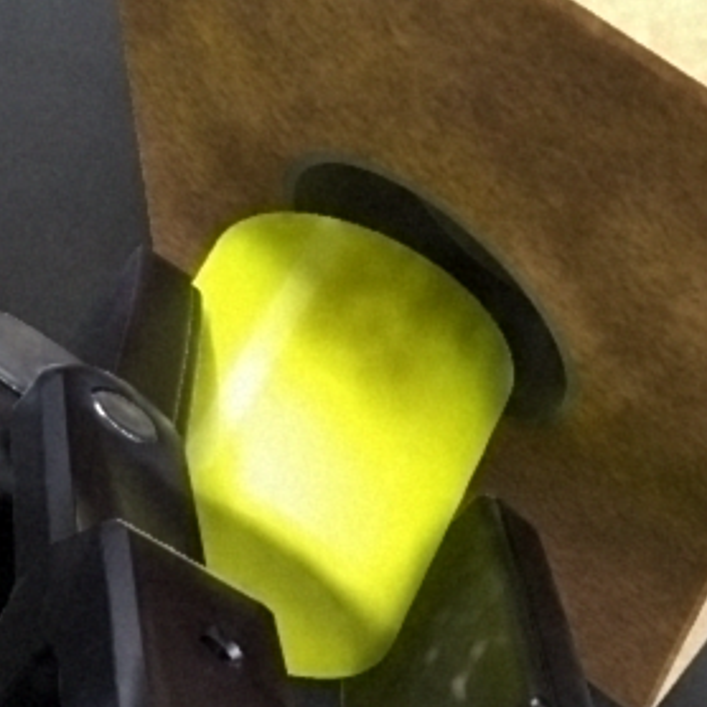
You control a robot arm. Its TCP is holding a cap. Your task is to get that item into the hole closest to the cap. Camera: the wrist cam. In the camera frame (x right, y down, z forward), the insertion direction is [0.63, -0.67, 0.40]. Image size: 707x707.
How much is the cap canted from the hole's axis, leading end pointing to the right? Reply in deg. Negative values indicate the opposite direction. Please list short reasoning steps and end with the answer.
Leading end at (360, 323)
20 mm back along its center line: (269, 496)
If it were straight, that would be at (218, 476)
The difference has a component of 50.6 px to the right
At about 11.32 px/mm, that's 50.6 / 11.32 = 4.5 mm
Its tail end leans asin(4.5 / 20) = 13° that way, so its leading end points to the left
So: -13
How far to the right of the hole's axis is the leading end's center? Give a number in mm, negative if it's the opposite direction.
-2.6
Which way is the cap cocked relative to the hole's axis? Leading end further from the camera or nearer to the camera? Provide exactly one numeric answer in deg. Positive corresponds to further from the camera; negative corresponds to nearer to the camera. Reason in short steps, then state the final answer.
If it were straight, the cap would be seen about 69° from end-on
It's seen about 59° from end-on
Its tail end leans 69 - 59 = 10° nearer to the camera, so its leading end points further from the camera
So: 10
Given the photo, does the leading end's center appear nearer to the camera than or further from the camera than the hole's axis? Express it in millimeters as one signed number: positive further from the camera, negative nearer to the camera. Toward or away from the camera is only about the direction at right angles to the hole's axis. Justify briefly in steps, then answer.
Leading end at (360, 323), hole at (425, 294)
Gap along the axis ≈ 4.4 mm
Pushed straight in, it lands at (390, 291)
Its miss has a component of 22.0 px further from the camera
Scale that way ≈ 4.2 px/mm
Offset = 22.0 / 4.2 = 5.2 mm
So: 5.2
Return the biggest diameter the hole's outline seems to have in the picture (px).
347
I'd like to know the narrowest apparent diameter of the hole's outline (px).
137
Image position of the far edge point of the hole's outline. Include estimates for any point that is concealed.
(382, 340)
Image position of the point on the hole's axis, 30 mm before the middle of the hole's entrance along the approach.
(208, 532)
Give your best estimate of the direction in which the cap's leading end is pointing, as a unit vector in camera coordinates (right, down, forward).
[0.40, -0.74, 0.55]
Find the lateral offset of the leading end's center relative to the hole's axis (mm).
5.8
